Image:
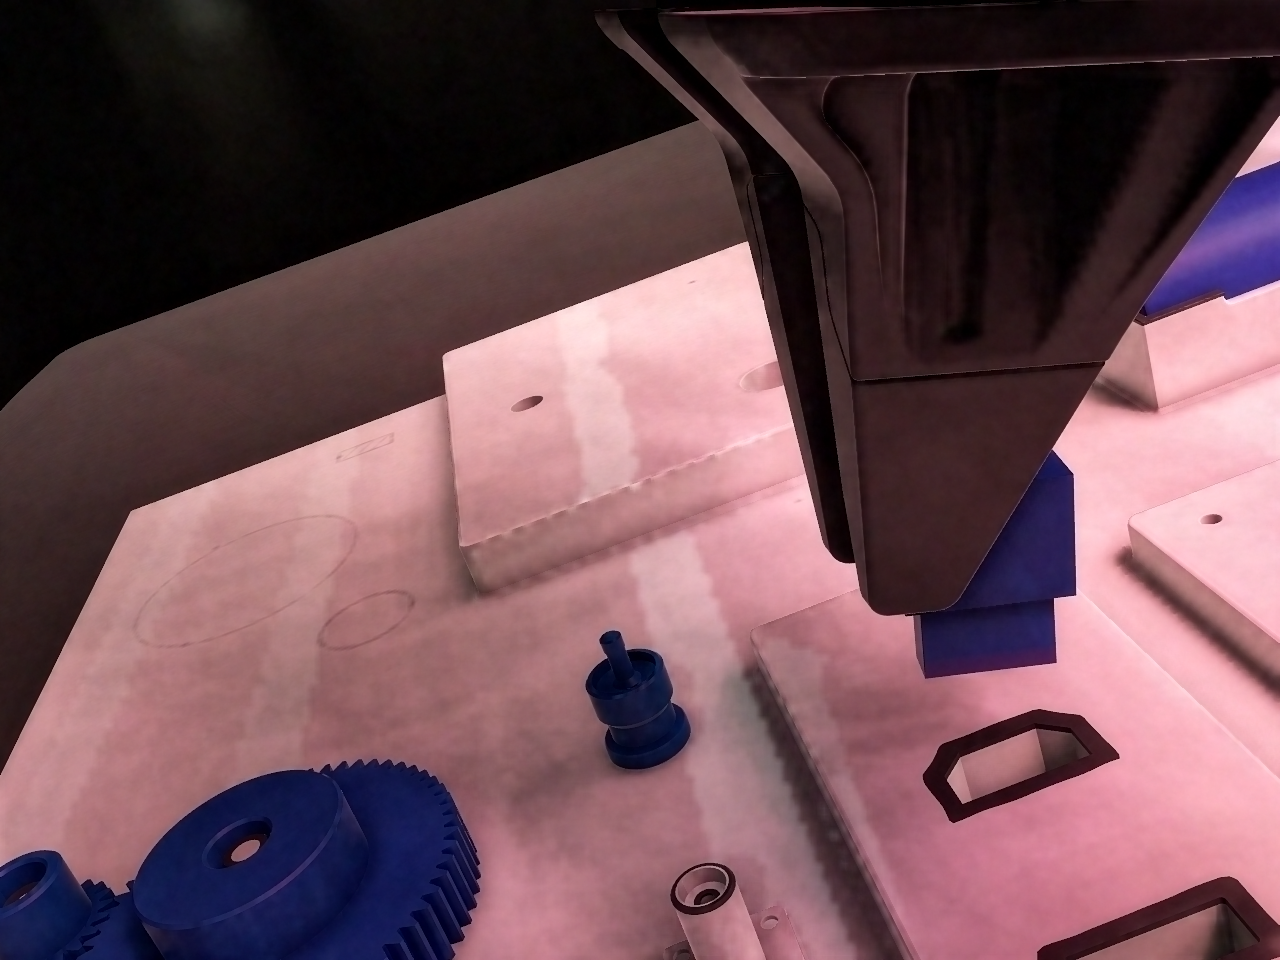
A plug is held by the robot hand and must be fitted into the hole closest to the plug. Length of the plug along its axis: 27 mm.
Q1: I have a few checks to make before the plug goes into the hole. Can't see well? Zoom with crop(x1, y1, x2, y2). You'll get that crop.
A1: crop(800, 490, 1190, 880)
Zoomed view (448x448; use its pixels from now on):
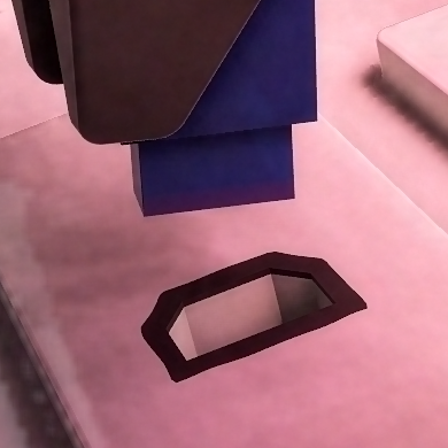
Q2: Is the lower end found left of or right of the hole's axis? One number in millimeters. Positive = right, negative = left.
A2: -0.3
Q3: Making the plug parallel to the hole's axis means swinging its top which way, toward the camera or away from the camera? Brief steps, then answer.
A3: Lower end at (210, 190)
10 mm back along its center line: (206, 112)
If it were straight, that would be at (192, 118)
The difference has a component of 4.2 px away from the camera
At about 4.84 px/mm, that's 4.2 / 4.84 = 0.9 mm
Its top leans asin(0.9 / 10) = 5° that way, so its lower end points toward the camera
So: Toward
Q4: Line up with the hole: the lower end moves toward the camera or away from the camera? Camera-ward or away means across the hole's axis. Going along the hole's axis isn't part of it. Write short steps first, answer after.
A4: Lower end at (210, 190), hole at (243, 307)
Gap along the axis ≈ 16.0 mm
Pushed straight in, it lands at (238, 299)
Its miss has a component of 8.7 px away from the camera
Scale that way ≈ 5.54 px/mm
Offset = 8.7 / 5.54 = 1.6 mm
So: Toward
